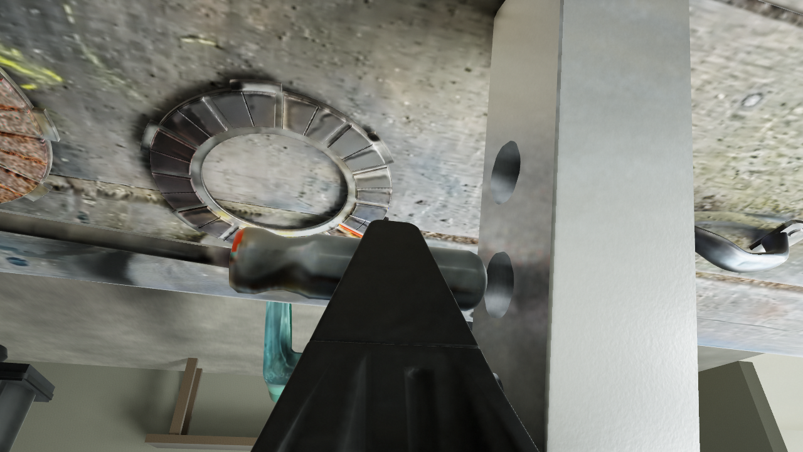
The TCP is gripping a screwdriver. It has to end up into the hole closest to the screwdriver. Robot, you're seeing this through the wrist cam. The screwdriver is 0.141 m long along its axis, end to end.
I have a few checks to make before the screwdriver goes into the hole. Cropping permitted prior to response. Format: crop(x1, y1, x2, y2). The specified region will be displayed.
crop(240, 120, 570, 450)
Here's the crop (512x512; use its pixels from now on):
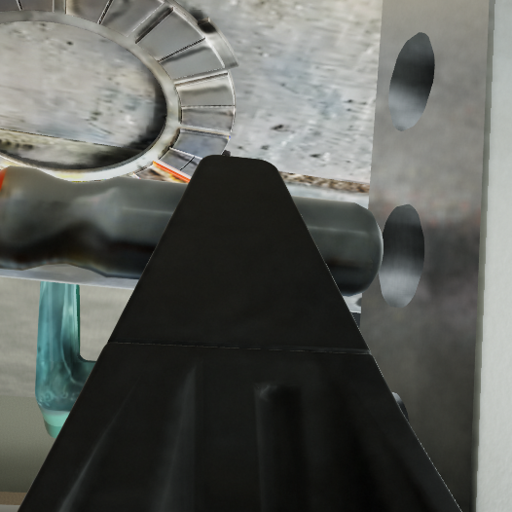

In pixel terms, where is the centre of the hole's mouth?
(399, 255)

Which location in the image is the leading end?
(372, 253)

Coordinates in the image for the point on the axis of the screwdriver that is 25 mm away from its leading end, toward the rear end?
(215, 233)

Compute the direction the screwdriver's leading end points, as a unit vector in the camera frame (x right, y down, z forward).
[0.97, 0.14, 0.20]

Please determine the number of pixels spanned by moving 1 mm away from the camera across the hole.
3.0

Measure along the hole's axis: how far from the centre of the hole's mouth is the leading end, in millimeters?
3 mm

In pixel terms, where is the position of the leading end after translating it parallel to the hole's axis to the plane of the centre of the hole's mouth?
(388, 255)

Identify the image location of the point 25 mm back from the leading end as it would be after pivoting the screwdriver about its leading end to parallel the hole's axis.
(216, 233)

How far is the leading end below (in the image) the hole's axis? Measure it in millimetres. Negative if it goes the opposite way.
0

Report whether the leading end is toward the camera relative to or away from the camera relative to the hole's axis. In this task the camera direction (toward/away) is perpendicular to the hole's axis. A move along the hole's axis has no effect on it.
away

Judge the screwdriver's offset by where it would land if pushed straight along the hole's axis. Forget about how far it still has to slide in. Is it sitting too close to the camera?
No

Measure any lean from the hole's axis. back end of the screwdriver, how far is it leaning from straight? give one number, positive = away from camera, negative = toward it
+2°

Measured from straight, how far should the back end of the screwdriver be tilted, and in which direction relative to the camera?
2°, toward the camera
